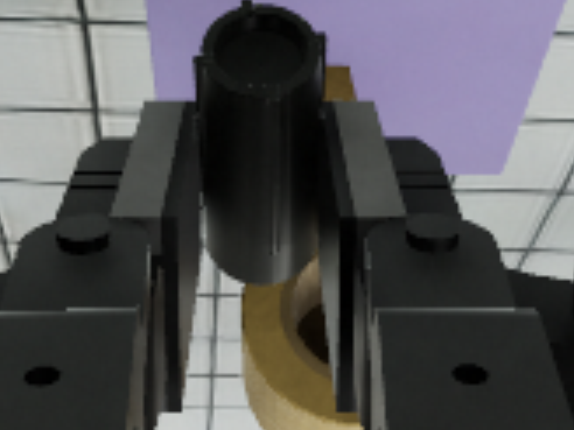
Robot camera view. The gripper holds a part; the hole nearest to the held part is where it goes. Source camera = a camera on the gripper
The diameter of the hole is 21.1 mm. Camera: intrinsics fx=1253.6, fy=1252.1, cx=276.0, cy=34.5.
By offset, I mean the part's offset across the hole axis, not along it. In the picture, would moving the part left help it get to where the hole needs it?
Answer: No
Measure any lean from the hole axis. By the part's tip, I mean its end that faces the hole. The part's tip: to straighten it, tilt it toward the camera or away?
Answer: Away, by 5°.
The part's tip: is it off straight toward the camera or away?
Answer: Toward, by 5°.
